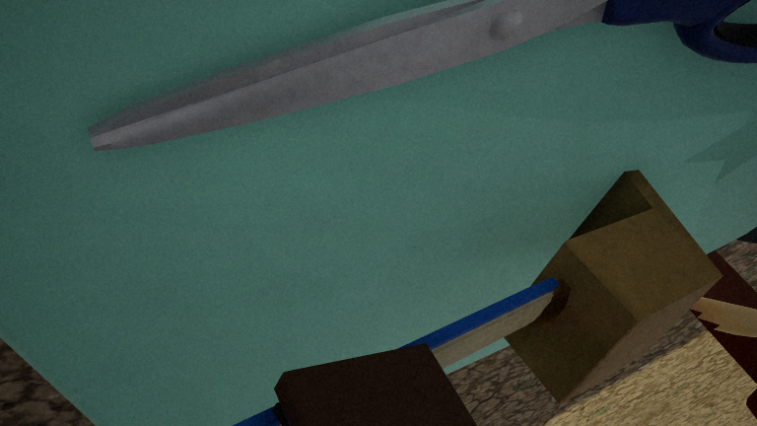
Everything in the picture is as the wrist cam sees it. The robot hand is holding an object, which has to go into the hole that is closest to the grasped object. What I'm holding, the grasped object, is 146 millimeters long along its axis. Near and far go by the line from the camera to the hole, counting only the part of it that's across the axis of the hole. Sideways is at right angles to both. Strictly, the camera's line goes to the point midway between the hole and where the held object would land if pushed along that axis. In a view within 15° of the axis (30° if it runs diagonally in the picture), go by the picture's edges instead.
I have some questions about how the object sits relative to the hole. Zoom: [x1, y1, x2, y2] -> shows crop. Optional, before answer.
[420, 210, 610, 400]
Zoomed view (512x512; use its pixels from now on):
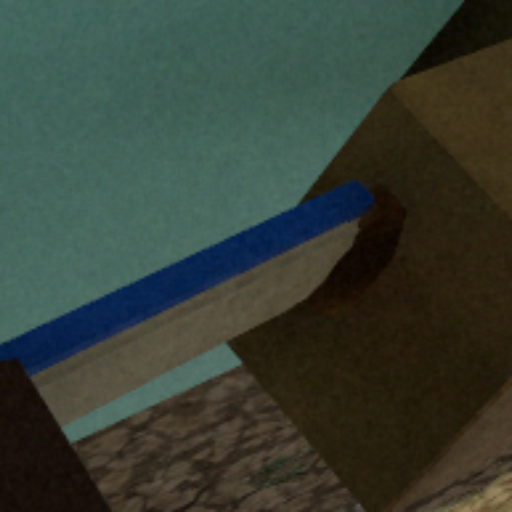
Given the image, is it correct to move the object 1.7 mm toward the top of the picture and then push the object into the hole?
Not yet. That move goes the wrong way. Move the object 1.7 mm toward the bottom of the picture. Then push it straight in.
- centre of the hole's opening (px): (349, 252)
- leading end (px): (335, 235)
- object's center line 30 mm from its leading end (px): (91, 354)
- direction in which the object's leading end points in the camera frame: [0.72, -0.21, 0.66]
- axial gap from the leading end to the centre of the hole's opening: 0.8 mm
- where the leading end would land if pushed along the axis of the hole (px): (340, 232)
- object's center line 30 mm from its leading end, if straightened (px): (85, 345)
